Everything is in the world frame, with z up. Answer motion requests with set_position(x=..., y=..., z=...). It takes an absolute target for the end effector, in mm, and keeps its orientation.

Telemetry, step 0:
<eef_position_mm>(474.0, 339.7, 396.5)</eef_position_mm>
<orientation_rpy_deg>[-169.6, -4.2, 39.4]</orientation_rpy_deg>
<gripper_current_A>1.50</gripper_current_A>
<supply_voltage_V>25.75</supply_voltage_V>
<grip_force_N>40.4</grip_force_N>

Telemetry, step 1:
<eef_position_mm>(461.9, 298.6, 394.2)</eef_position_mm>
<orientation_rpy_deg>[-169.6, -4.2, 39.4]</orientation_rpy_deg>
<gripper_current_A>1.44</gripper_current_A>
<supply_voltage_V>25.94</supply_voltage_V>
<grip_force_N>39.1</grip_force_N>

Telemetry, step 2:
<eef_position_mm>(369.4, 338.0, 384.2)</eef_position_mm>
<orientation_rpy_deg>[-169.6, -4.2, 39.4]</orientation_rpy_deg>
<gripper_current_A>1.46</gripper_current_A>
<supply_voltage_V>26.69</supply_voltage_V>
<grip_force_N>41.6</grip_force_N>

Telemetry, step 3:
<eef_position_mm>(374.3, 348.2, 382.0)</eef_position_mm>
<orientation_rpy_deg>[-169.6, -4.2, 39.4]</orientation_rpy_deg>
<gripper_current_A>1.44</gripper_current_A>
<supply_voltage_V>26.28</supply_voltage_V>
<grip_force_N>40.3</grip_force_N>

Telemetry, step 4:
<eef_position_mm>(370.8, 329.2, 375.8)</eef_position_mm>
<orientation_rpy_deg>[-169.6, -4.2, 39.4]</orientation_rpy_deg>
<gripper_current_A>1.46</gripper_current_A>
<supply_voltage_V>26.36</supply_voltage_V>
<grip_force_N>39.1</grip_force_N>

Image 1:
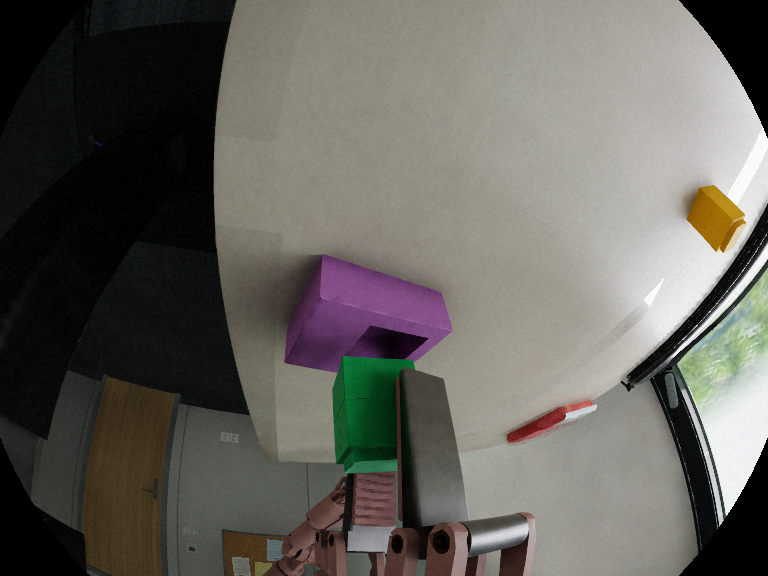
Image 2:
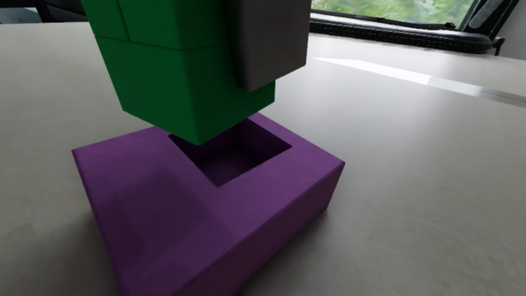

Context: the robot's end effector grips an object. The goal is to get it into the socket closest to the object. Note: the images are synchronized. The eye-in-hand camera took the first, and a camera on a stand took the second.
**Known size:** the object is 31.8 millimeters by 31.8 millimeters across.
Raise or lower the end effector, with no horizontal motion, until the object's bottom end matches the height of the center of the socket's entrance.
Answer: set_position(x=370.8, y=329.2, z=359.0)

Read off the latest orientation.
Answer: [-169.6, -4.2, 39.4]

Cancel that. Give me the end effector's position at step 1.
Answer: (461.9, 298.6, 394.2)
